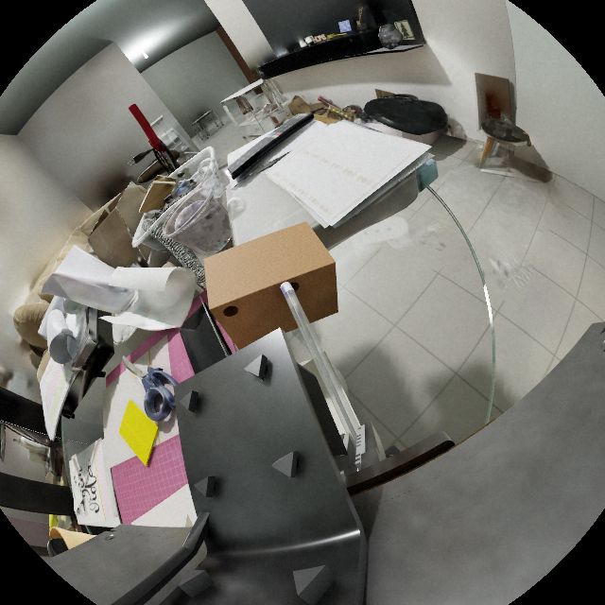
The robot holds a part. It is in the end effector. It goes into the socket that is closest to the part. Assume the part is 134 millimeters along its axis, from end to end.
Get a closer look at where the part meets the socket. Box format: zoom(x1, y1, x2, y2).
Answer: zoom(240, 230, 340, 330)
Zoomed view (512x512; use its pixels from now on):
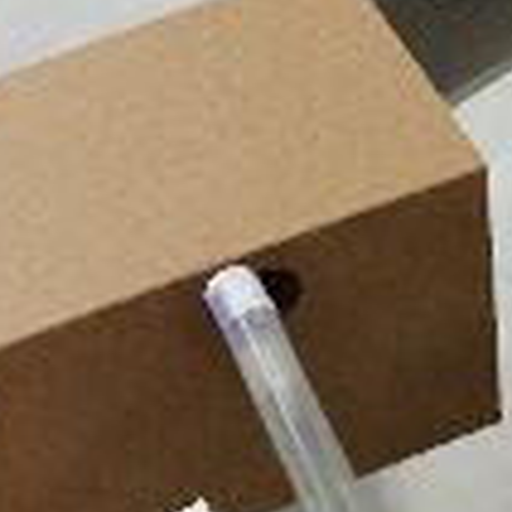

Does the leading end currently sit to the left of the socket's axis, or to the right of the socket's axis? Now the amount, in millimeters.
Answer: left, 3.8 mm

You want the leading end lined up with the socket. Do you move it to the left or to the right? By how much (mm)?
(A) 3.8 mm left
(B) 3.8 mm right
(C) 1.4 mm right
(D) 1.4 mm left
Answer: B

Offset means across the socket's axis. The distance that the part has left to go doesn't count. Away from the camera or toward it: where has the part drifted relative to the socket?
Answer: Toward it

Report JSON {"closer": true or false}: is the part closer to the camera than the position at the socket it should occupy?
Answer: {"closer": true}
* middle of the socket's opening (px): (264, 298)
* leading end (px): (230, 286)
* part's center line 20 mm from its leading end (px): (276, 386)
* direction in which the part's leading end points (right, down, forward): [-0.35, -0.71, 0.61]
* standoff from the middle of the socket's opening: 3.7 mm
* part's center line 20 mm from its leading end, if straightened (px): (275, 387)
